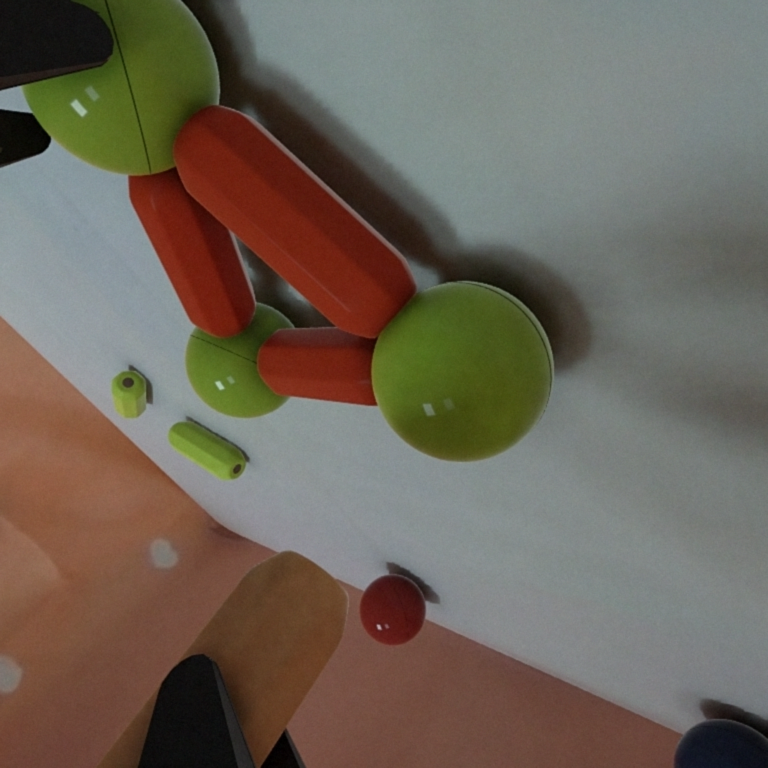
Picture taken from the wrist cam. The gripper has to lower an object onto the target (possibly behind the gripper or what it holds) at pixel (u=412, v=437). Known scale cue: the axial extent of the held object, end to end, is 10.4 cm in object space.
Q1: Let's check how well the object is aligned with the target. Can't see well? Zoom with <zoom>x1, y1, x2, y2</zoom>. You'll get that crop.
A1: <zoom>240, 300, 540, 600</zoom>
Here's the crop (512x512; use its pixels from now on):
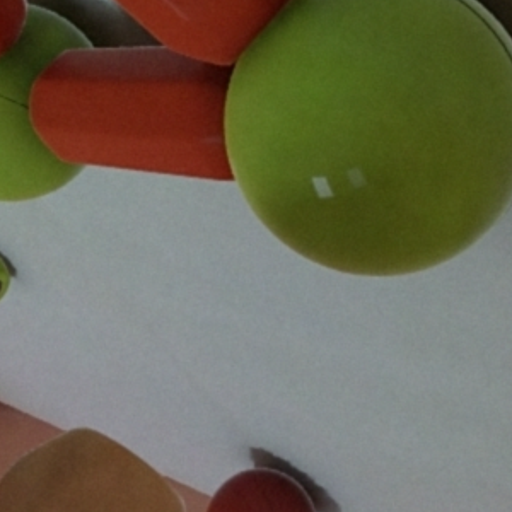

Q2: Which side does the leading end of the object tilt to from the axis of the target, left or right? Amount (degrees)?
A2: 1° left

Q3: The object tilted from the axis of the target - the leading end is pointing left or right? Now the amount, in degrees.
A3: 1° left

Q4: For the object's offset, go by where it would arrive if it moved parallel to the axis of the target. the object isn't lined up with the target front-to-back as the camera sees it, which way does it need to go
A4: forward, toward the camera

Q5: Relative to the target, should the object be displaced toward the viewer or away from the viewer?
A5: Toward the viewer

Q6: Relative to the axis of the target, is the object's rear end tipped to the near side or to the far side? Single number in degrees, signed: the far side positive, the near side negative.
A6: -1

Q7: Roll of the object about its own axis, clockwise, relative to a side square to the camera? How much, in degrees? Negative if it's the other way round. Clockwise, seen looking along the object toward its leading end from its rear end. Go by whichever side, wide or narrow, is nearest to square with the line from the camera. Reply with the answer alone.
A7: -1

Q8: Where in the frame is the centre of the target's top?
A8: x=294, y=234

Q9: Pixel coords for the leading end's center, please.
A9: x=281, y=256

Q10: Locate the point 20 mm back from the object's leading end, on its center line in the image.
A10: x=172, y=410

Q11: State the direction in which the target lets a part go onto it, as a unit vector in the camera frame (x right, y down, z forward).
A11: [0.57, -0.69, 0.45]

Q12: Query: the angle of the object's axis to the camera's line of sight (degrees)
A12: 66

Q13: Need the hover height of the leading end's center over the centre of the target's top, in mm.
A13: 2

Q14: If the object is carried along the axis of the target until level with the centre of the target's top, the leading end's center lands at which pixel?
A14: x=292, y=240

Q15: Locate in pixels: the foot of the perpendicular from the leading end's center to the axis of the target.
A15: x=282, y=249
